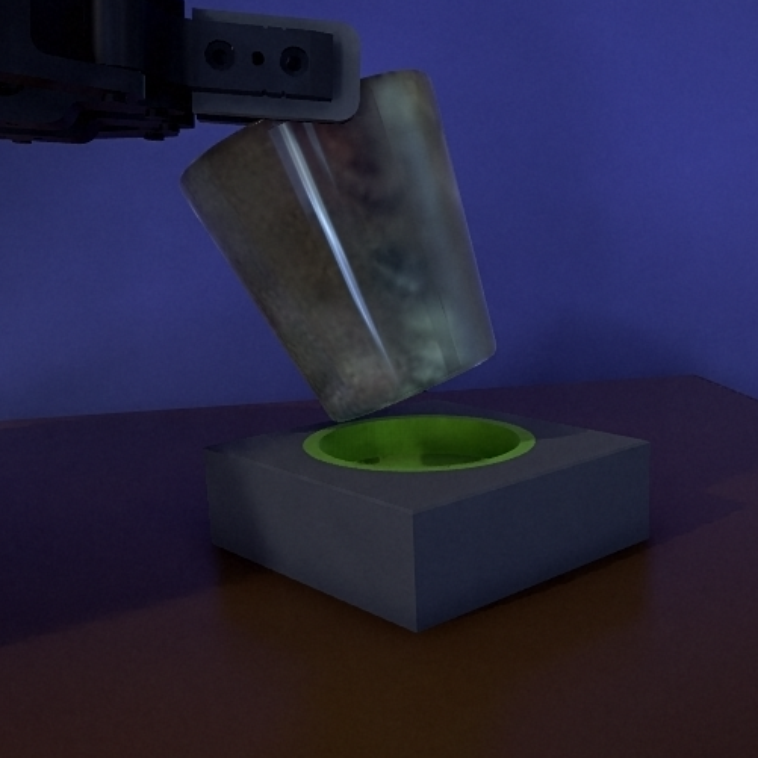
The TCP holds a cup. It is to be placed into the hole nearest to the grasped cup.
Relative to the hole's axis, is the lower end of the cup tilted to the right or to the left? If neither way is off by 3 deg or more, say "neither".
Right
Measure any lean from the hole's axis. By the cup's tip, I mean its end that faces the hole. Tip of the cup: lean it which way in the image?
Left
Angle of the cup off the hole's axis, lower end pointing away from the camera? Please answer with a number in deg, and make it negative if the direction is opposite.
-7
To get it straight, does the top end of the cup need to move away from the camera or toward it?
Toward
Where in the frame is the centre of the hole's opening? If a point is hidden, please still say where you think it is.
[419, 440]
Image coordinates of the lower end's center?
[416, 388]
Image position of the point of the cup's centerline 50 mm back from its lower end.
[342, 222]
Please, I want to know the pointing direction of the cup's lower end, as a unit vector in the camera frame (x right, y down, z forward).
[0.40, 0.91, 0.13]
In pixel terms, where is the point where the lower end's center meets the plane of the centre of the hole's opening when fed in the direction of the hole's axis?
[418, 441]
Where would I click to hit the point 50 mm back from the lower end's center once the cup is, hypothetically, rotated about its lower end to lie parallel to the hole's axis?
[409, 206]
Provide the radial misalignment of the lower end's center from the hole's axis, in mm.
1.2 mm
